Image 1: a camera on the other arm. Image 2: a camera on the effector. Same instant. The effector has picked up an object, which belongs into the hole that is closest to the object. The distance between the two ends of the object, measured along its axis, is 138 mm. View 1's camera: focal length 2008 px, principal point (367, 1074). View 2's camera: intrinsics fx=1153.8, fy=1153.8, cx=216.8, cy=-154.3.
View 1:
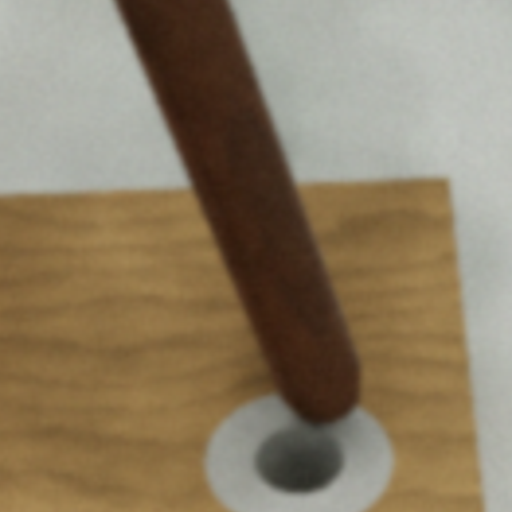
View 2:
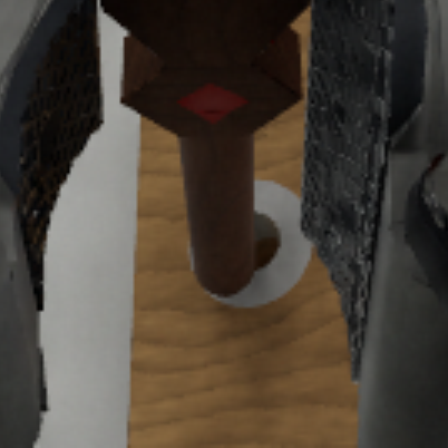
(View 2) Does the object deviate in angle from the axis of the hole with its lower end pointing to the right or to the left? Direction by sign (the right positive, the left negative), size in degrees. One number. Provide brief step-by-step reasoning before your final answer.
Lower end at (224, 273)
50 mm back along its center line: (216, 149)
If it were straight, that would be at (129, 154)
The difference has a component of 84.2 px to the right
At about 6.44 px/mm, that's 84.2 / 6.44 = 13.1 mm
Its rear end leans asin(13.1 / 50) = 15° that way, so its lower end points to the left
=> -15

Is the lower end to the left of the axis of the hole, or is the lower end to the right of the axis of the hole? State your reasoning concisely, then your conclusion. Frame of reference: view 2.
Lower end at (224, 273), hole at (250, 241)
Gap along the axis ≈ 3.4 mm
Pushed straight in, it lands at (229, 279)
Its miss has a component of 21.1 px to the left
Scale that way ≈ 5.24 px/mm
Offset = 21.1 / 5.24 = 4.0 mm
=> left

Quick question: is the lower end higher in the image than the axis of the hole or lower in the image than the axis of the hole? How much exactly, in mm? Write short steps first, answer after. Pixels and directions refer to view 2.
Lower end at (224, 273), hole at (250, 241)
Gap along the axis ≈ 3.4 mm
Pushed straight in, it lands at (229, 279)
Its miss has a component of 36.0 px toward the bottom of the picture
Scale that way ≈ 5.37 px/mm
Offset = 36.0 / 5.37 = 6.7 mm
=> 6.7 mm lower
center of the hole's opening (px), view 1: (299, 460)
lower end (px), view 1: (328, 400)
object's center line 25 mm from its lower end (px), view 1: (268, 246)
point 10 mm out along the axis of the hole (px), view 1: (296, 401)
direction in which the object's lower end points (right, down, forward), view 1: [0.26, 0.43, 0.86]
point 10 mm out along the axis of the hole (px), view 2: (235, 220)
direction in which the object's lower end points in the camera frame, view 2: [0.03, 0.65, 0.76]
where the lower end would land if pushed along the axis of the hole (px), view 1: (328, 420)

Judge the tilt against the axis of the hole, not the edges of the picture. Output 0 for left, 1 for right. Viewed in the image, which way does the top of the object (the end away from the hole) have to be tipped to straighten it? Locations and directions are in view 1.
1

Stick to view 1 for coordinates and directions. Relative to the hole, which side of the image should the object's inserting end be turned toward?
Left
